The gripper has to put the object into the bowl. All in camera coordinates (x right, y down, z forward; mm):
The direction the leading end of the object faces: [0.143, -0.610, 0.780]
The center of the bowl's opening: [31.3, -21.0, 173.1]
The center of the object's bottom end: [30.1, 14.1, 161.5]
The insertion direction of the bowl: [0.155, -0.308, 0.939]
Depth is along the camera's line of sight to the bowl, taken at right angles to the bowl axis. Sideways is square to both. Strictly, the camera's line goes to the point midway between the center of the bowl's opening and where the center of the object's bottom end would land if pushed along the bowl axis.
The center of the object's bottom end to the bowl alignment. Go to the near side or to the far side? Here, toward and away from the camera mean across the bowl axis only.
Near side

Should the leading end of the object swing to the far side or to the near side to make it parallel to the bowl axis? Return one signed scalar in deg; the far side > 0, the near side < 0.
20

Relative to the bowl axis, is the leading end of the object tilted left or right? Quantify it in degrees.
2° right
